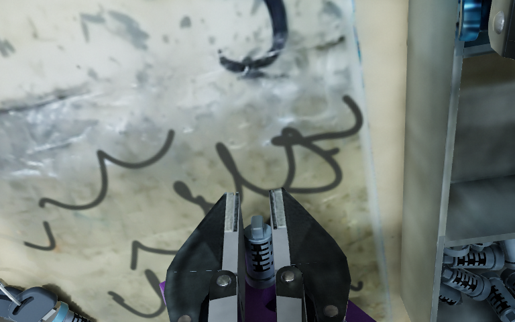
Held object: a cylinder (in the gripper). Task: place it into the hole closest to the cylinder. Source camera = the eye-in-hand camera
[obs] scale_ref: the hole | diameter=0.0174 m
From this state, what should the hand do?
Shift the cylinder 7.6 mm right and 4.7 mm toward the camera. Then slide it straight in.
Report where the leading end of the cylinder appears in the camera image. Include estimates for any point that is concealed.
(261, 276)
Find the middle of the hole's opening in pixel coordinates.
(280, 296)
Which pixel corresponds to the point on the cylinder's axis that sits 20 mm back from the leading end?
(258, 242)
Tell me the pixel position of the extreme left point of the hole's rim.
(261, 298)
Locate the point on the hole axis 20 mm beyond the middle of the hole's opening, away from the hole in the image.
(278, 262)
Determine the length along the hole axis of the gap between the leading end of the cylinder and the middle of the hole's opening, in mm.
8.2
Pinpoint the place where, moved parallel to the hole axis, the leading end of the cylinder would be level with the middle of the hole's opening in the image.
(263, 289)
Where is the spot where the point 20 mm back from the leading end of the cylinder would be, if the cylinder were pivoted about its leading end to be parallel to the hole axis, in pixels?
(257, 242)
